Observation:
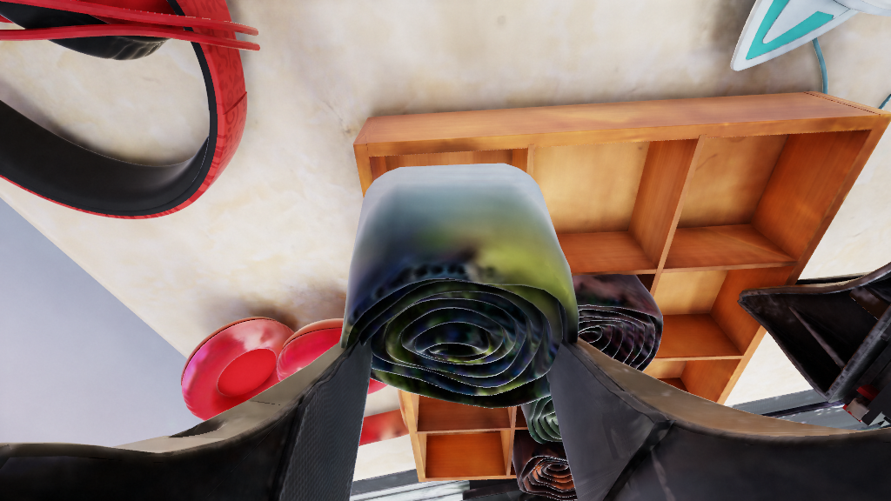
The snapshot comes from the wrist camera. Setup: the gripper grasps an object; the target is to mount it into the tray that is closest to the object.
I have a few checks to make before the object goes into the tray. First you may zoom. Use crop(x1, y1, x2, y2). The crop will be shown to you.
crop(190, 10, 660, 480)
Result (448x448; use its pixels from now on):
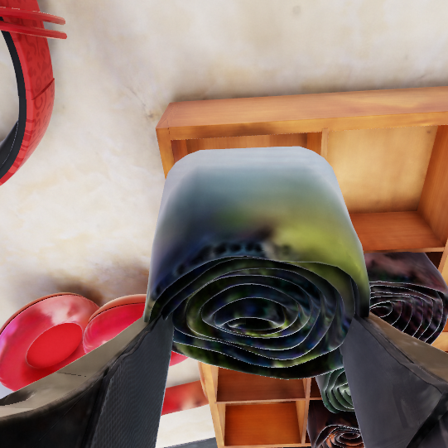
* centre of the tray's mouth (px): [249, 202]
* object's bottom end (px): [250, 217]
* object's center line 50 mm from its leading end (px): [252, 303]
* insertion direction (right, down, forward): [-0.01, -0.57, 0.82]
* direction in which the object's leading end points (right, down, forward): [0.00, -0.69, 0.72]
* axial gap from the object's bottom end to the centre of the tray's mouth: 0.0374 m
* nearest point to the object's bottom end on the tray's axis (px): [251, 239]
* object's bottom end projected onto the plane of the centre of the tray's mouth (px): [249, 182]

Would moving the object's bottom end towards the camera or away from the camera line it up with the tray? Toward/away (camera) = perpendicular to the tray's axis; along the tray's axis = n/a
away

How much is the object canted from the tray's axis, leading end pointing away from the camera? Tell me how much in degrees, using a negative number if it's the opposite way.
-9.3

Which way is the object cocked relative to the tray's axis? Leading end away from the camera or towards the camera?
towards

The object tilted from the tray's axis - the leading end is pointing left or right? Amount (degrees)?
right, 0.8 degrees
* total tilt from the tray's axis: 9.4 degrees
